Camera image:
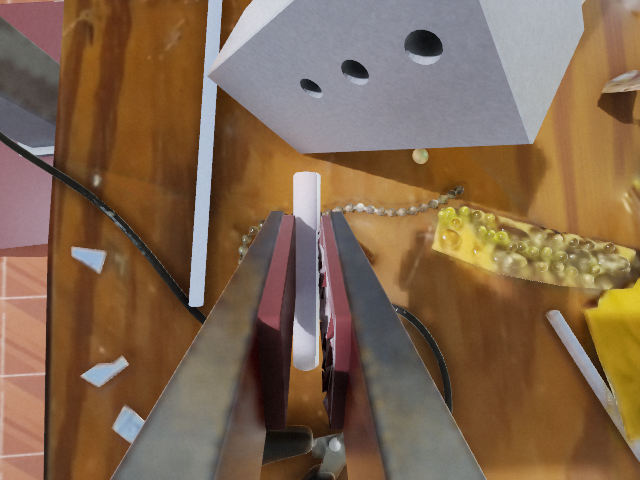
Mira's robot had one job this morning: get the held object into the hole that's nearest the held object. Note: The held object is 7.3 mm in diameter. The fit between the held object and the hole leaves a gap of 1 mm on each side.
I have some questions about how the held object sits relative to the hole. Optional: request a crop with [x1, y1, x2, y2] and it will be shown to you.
[170, 0, 510, 340]
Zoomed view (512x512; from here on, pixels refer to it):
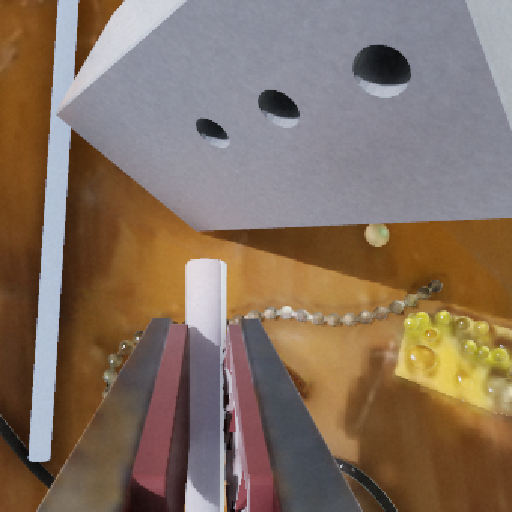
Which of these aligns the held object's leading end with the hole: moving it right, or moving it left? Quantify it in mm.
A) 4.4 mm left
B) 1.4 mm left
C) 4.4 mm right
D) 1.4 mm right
B
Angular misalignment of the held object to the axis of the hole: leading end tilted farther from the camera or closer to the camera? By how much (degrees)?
closer, 5 deg
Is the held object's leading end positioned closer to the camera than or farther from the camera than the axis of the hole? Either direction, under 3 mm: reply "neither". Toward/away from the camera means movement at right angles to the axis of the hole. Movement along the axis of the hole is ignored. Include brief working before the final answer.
Leading end at (206, 261), hole at (278, 109)
Gap along the axis ≈ 35.1 mm
Pushed straight in, it lands at (292, 100)
Its miss has a component of 15.5 px closer to the camera
Scale that way ≈ 3.52 px/mm
Offset = 15.5 / 3.52 = 4.4 mm
Answer: closer
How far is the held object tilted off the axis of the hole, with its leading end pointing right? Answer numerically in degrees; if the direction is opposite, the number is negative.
-28
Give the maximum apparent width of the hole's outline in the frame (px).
48 px
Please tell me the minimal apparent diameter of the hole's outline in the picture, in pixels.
30 px
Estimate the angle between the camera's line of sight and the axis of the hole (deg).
55 deg
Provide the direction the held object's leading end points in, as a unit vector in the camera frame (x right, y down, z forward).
[0.01, -1.00, -0.06]
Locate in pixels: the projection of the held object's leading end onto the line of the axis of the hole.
(196, 263)
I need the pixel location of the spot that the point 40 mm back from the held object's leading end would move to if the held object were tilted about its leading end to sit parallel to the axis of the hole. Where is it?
(99, 463)
